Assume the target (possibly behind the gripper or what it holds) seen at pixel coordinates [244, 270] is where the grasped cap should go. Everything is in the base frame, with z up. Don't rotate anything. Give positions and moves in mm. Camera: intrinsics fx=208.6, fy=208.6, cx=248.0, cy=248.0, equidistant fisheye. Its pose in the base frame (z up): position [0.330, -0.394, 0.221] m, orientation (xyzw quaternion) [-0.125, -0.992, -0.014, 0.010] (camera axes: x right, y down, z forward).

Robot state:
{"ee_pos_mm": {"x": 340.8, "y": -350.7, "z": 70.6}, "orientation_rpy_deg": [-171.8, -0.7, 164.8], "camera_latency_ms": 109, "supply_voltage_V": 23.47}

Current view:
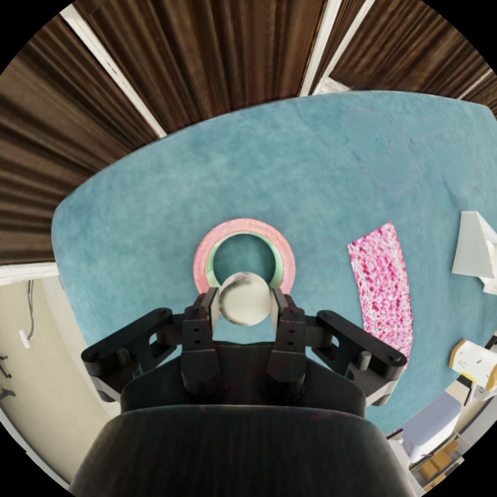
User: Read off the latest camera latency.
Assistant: 109 ms
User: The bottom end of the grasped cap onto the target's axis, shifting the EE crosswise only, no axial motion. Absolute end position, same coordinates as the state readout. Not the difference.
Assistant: {"x": 337.1, "y": -366.4, "z": 70.6}
